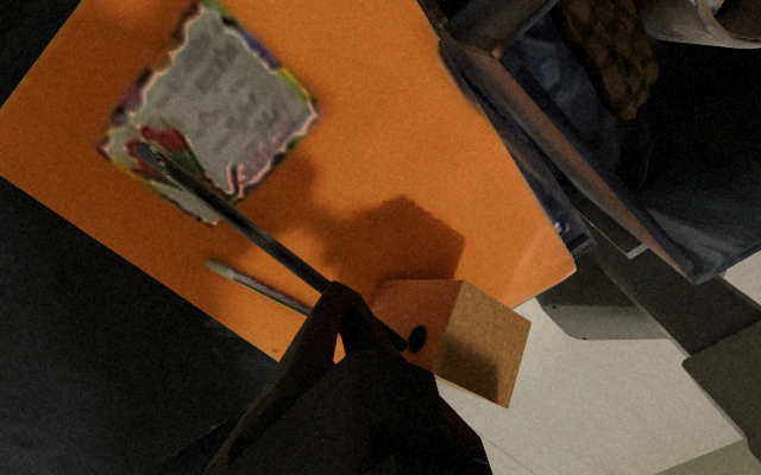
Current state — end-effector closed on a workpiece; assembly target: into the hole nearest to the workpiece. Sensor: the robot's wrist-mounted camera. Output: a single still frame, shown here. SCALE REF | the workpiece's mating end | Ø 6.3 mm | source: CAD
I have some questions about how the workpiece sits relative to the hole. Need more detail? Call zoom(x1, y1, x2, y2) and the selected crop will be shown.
zoom(340, 270, 460, 390)
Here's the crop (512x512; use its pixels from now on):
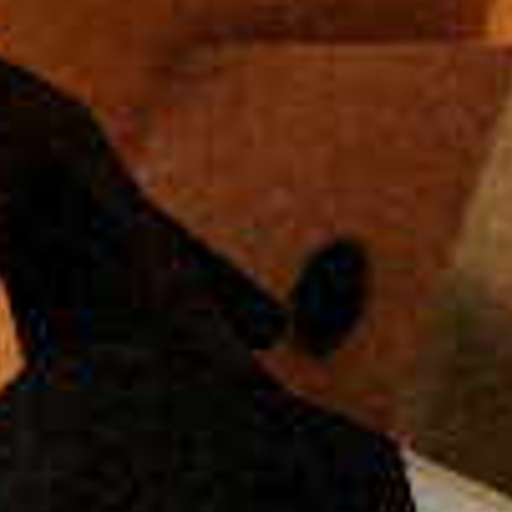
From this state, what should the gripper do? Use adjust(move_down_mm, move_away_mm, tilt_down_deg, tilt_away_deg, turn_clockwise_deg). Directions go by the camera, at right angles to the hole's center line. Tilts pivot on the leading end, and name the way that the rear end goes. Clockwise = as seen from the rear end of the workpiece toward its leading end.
adjust(-5.8, 1.6, 10, -11, 0)
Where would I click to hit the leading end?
(277, 335)
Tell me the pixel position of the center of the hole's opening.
(328, 296)
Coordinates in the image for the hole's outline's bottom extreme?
(304, 350)
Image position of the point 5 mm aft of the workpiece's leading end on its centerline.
(240, 307)
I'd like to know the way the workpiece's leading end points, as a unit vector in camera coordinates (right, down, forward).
[0.77, 0.62, 0.15]
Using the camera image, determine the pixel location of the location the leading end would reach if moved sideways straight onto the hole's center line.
(293, 278)
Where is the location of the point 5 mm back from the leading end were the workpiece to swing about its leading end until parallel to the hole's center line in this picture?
(239, 316)
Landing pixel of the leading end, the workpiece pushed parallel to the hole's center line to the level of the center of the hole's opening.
(312, 352)
